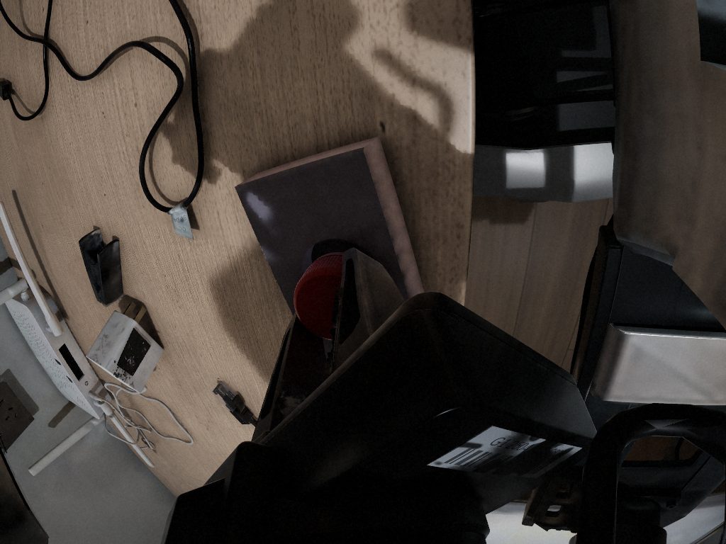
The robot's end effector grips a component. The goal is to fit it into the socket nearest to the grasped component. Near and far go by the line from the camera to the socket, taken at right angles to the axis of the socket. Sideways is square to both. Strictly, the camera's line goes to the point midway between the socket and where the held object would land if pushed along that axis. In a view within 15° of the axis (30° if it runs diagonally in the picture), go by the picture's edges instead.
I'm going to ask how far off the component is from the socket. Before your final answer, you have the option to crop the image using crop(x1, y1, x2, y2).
crop(270, 200, 440, 370)
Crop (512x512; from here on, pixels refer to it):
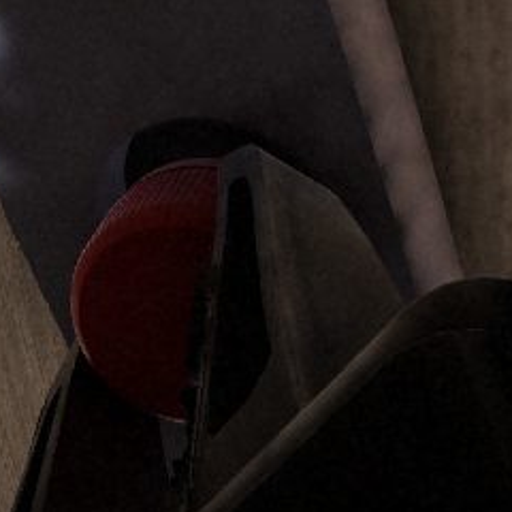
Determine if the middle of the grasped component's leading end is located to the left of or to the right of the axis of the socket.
Right
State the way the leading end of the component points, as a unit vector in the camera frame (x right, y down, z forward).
[0.18, -0.38, 0.91]
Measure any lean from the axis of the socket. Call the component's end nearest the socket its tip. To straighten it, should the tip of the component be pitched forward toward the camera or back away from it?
The tip should be pitched forward toward the camera.
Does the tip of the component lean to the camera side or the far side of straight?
It leans to the far side, by 11.6°.
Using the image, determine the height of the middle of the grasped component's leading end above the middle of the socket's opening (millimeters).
5.0 mm
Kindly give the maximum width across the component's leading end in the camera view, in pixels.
232 px
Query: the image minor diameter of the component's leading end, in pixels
203 px
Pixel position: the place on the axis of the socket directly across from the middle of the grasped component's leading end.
[204, 258]
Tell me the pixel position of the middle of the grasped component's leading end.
[215, 267]
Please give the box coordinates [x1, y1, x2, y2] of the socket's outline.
[95, 117, 348, 345]
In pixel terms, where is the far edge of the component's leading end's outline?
[163, 350]
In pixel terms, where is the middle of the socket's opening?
[217, 238]
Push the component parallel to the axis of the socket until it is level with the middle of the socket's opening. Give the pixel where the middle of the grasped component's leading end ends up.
[227, 247]
